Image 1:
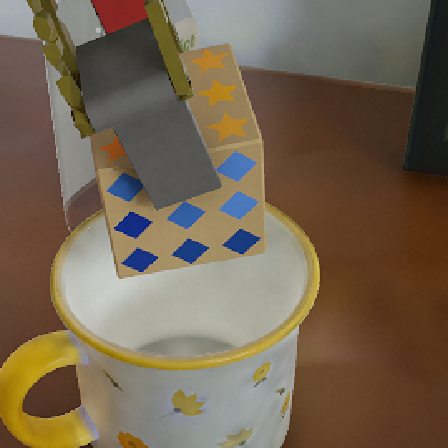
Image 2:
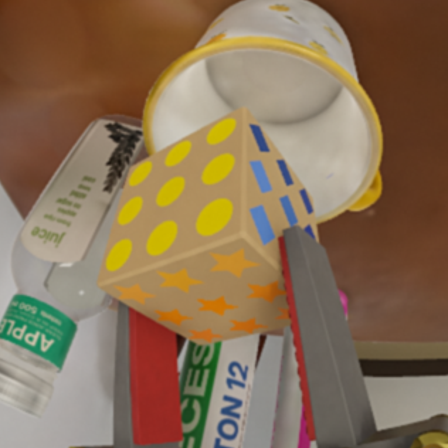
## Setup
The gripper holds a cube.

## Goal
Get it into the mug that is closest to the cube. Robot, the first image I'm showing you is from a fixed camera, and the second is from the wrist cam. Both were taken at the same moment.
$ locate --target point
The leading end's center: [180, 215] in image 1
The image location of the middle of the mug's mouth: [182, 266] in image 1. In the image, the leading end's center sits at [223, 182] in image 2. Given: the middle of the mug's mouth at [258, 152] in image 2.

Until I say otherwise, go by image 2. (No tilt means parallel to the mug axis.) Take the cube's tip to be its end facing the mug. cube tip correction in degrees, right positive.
8
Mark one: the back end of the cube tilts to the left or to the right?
right
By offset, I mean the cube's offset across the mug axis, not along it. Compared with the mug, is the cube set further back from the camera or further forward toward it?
Further back
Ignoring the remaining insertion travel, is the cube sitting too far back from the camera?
Yes.
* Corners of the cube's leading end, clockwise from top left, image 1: [102, 180], [237, 154], [267, 254], [118, 281]
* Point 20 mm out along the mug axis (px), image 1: [181, 226]
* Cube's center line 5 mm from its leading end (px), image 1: [179, 206]
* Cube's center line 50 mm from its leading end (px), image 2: [216, 290]
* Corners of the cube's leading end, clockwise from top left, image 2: [128, 166], [245, 103], [313, 197], [208, 238]
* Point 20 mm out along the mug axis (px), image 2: [252, 185]
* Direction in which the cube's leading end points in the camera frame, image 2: [0.02, -0.71, 0.70]
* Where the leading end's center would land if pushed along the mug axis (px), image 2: [229, 160]
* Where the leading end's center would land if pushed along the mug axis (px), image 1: [181, 242]
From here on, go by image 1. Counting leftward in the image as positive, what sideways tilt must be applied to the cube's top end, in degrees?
-4°
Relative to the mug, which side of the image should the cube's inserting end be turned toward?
Left
